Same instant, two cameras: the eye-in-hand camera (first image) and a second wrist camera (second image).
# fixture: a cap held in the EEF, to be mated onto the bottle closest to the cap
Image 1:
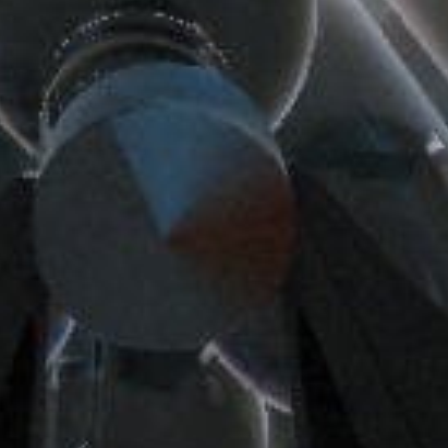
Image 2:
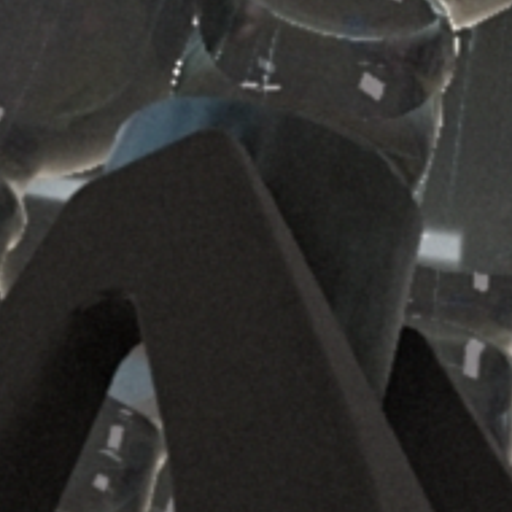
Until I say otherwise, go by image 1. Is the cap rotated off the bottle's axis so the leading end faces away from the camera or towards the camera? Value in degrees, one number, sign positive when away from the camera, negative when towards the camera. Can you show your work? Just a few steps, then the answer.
Leading end at (162, 176)
10 mm back along its center line: (162, 210)
If it were straight, that would be at (163, 217)
The difference has a component of 7.4 px towards the camera
At about 8.04 px/mm, that's 7.4 / 8.04 = 0.9 mm
Its tail end leans asin(0.9 / 10) = 5° that way, so its leading end points away from the camera
=> 5
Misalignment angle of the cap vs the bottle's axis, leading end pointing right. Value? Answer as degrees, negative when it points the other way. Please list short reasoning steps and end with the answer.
Leading end at (162, 176)
10 mm back along its center line: (162, 210)
If it were straight, that would be at (163, 217)
The difference has a component of 0.6 px left
At about 9.22 px/mm, that's 0.6 / 9.22 = 0.1 mm
Its tail end leans asin(0.1 / 10) = 1° that way, so its leading end points right
=> 1
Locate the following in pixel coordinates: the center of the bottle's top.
(137, 159)
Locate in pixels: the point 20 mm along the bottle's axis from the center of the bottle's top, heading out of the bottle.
(136, 242)
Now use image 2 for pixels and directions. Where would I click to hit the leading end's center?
(266, 193)
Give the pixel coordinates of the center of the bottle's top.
(289, 175)
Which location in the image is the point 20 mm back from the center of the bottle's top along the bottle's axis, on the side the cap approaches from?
(237, 383)
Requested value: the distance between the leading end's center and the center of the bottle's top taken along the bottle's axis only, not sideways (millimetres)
4.0 mm
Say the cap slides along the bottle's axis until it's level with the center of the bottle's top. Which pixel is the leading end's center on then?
(276, 156)
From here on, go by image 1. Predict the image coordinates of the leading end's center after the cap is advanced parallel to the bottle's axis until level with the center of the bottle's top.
(161, 162)
